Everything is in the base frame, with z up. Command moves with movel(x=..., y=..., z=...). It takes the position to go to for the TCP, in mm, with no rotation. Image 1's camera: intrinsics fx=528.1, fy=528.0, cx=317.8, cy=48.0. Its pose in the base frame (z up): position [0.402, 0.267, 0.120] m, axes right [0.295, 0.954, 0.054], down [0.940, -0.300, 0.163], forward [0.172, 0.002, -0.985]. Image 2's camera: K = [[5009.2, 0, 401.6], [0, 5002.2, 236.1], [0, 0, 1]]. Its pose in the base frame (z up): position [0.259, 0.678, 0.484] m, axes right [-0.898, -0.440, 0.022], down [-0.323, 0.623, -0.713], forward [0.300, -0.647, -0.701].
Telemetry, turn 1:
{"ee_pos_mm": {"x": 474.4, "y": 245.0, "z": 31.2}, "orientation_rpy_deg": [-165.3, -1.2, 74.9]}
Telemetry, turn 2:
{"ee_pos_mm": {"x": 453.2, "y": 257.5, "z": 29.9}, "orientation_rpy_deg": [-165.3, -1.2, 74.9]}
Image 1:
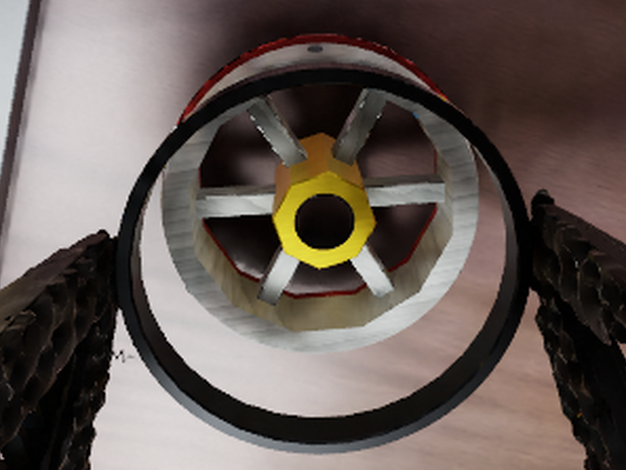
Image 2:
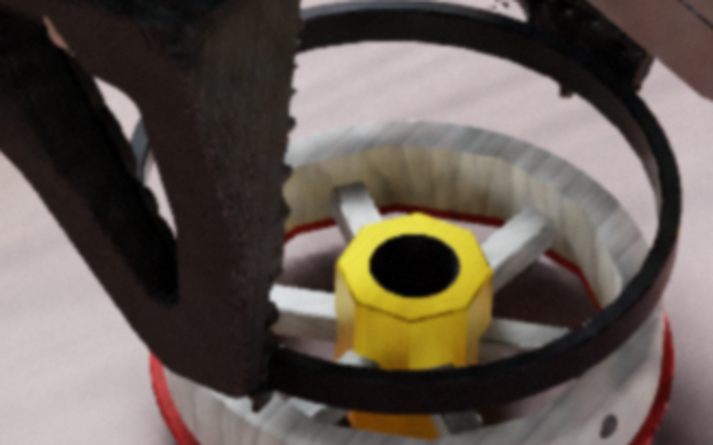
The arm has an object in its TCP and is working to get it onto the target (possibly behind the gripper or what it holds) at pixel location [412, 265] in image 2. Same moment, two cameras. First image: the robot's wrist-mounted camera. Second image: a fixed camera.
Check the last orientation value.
[-165.3, -1.2, 74.9]
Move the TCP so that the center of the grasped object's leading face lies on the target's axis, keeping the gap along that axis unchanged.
movel(x=450.8, y=258.6, z=29.9)
